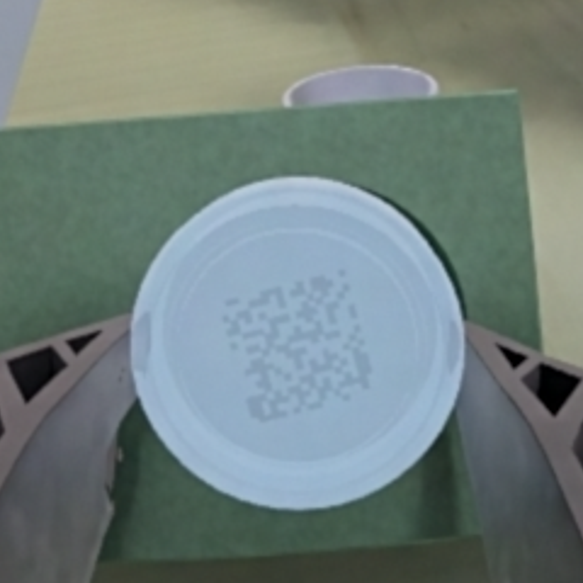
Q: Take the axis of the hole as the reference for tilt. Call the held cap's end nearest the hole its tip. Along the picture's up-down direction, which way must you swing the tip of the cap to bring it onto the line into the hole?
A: Downward
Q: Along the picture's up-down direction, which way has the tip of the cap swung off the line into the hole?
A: Upward
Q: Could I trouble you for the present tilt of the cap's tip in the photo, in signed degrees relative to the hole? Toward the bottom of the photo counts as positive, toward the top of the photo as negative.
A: -9°
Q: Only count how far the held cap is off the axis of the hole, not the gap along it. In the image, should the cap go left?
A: No
